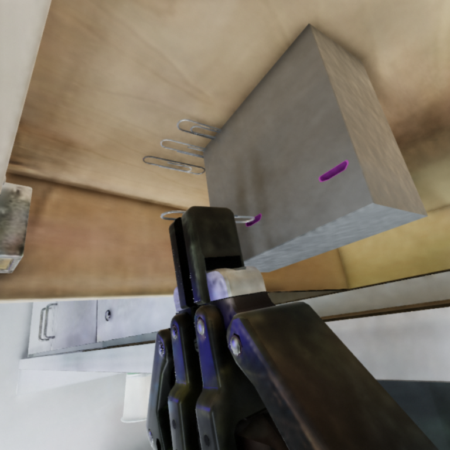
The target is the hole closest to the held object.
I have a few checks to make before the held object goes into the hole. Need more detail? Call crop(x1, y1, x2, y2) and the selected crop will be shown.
crop(190, 160, 290, 260)
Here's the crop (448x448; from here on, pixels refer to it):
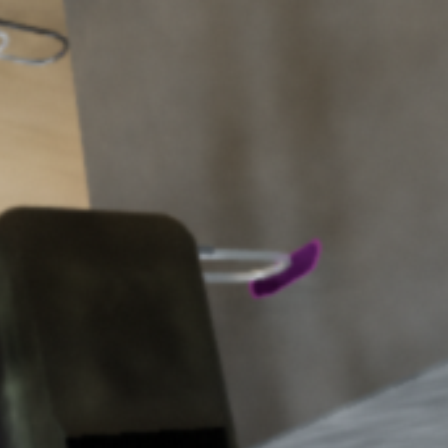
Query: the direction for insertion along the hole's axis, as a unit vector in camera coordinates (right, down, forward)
[0.83, 0.08, 0.55]
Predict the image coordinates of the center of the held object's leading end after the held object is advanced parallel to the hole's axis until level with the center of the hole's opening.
[287, 269]
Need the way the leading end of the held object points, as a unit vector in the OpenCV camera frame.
[0.83, 0.02, 0.56]
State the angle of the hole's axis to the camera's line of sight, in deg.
51.0°
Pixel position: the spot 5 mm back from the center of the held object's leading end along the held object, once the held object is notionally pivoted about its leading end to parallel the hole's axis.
[246, 264]
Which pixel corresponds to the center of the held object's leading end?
[281, 269]
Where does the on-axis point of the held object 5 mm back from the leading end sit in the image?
[246, 267]
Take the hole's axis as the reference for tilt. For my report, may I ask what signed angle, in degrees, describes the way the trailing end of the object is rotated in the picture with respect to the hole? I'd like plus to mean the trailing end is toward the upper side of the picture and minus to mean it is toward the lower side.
-3.3°
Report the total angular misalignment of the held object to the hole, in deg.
3.6°
